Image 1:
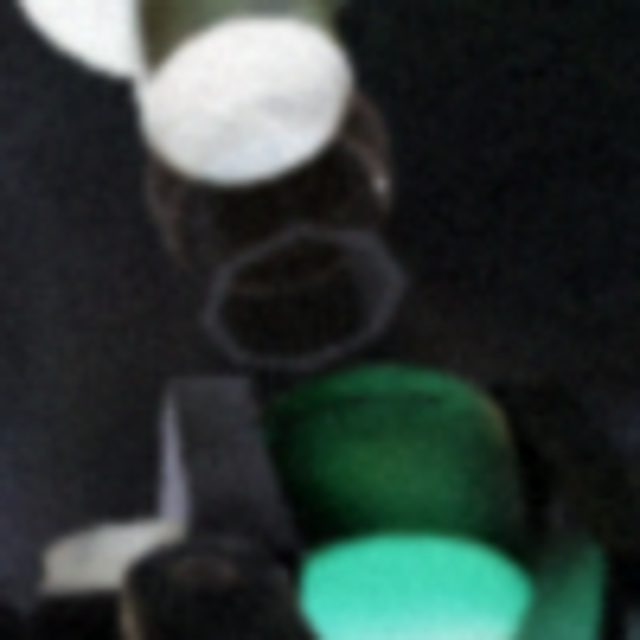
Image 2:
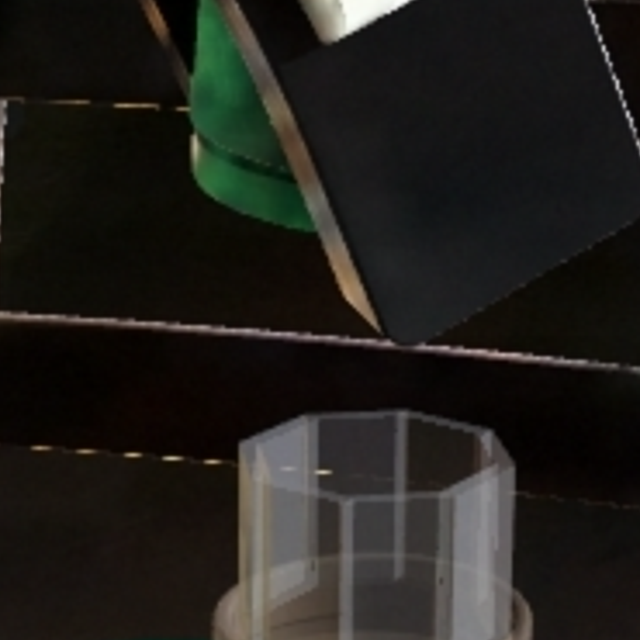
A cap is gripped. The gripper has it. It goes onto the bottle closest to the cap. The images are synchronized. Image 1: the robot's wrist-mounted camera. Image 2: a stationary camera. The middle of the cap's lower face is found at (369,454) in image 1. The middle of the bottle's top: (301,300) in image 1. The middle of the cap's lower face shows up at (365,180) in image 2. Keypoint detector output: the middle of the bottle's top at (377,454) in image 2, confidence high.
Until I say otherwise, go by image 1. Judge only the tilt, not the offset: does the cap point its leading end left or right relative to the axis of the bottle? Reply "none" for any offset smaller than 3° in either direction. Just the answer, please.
Right

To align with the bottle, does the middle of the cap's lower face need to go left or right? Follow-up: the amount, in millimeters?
Left, 2.1 mm

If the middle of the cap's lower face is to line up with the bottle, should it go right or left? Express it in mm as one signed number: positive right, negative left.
-2.1
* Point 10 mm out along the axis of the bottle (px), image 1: (322,375)
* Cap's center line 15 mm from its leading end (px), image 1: (389,589)
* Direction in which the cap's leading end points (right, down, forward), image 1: [0.00, -0.78, 0.62]
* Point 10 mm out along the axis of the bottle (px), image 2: (379,325)
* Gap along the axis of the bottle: 20.4 mm
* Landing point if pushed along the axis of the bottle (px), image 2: (362,446)
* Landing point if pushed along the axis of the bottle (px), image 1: (322,296)

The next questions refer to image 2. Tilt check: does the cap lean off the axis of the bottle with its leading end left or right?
Left
